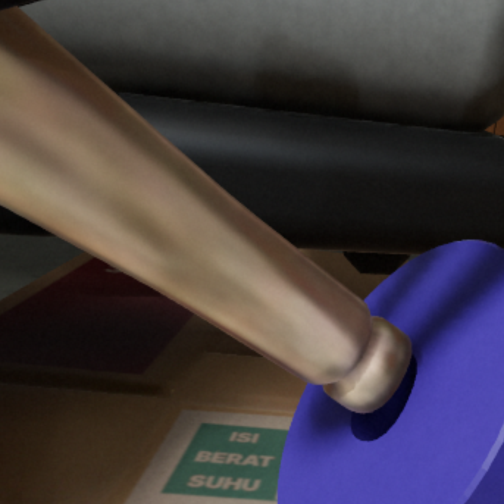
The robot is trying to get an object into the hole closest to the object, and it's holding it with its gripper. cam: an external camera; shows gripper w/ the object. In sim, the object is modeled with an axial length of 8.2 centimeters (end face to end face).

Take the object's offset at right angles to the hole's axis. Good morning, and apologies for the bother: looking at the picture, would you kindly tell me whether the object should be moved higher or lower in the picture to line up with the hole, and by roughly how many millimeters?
Lower, by 2.8 mm
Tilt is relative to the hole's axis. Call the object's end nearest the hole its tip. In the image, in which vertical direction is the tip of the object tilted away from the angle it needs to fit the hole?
Down
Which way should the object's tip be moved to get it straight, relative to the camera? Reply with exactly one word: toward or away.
toward
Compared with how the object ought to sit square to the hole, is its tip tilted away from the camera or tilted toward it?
Away from the camera
